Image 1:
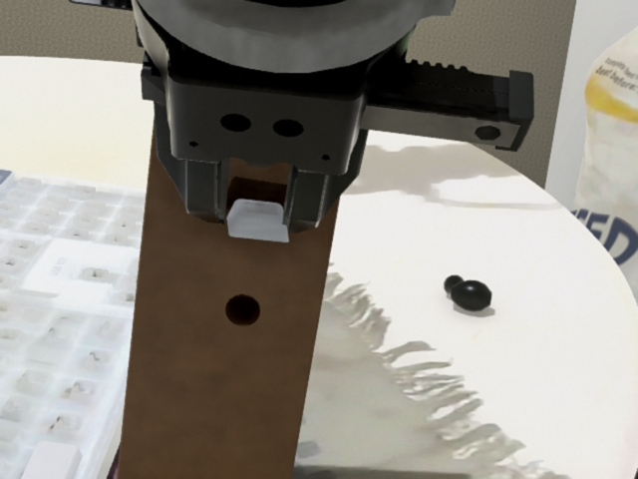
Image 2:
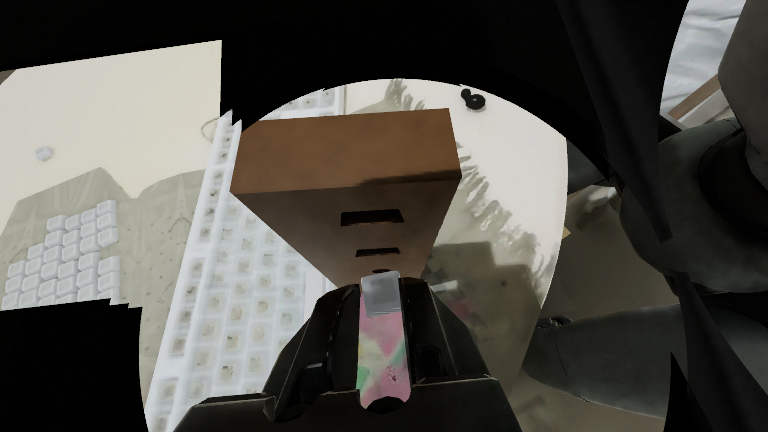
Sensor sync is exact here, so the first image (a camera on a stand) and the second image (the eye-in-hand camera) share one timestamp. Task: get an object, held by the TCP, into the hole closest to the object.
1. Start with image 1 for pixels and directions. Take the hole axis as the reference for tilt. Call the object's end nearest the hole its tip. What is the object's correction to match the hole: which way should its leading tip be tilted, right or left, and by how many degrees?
Right, 8 degrees
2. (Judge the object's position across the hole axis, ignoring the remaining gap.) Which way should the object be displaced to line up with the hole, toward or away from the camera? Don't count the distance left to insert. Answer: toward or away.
toward
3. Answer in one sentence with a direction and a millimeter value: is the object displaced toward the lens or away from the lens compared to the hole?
It is displaced 0.6 mm away from the lens.
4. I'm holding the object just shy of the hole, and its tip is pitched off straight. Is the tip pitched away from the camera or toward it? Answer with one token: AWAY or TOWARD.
AWAY
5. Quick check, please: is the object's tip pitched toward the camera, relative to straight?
No
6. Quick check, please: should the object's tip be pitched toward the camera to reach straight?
Yes
